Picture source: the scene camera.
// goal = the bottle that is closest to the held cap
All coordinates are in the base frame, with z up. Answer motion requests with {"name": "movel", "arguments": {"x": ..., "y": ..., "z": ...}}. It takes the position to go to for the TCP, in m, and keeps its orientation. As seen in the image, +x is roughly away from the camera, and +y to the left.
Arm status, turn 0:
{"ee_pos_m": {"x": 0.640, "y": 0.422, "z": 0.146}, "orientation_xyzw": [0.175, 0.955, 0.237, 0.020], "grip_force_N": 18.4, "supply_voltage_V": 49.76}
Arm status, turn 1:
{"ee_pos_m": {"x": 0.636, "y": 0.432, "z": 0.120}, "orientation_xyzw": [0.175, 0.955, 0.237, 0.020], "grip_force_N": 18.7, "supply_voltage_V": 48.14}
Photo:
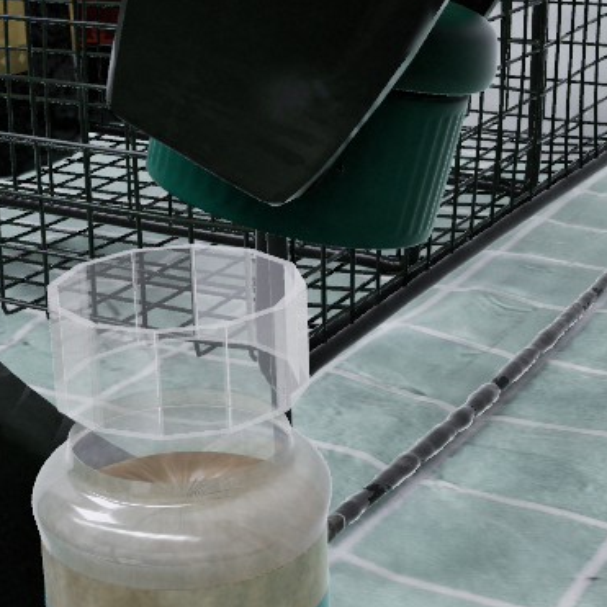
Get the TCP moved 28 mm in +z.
{"name": "movel", "arguments": {"x": 0.636, "y": 0.432, "z": 0.148}}
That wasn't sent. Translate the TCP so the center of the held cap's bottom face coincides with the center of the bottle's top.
{"name": "movel", "arguments": {"x": 0.643, "y": 0.446, "z": 0.108}}
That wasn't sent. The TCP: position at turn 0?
{"x": 0.640, "y": 0.422, "z": 0.146}
